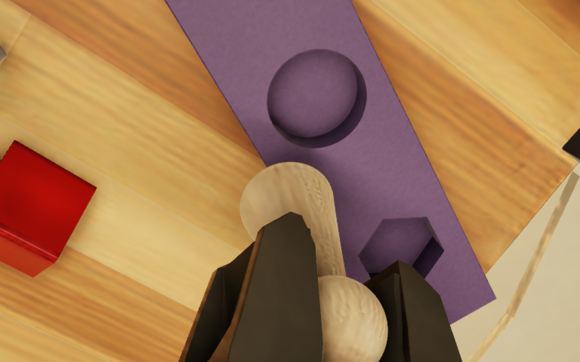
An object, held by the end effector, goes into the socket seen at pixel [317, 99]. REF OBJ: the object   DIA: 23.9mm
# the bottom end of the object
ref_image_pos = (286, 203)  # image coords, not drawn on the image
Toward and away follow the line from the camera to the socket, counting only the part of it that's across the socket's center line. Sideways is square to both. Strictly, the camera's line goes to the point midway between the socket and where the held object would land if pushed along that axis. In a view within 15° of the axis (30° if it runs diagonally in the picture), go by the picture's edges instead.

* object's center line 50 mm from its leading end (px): (332, 328)
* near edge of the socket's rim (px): (293, 56)
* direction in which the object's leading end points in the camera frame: [-0.18, -0.44, 0.88]
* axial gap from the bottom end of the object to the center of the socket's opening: 25.8 mm
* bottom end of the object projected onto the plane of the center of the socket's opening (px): (271, 167)
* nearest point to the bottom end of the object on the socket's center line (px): (339, 127)
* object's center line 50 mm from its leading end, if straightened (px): (332, 311)

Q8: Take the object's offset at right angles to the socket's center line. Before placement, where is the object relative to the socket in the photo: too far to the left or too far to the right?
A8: It's too far to the left.

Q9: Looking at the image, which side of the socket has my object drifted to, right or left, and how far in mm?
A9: Left, 21.0 mm

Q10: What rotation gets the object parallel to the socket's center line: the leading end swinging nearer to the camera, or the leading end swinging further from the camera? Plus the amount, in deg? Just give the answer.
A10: further, 4°

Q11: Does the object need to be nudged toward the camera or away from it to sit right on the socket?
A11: Toward it
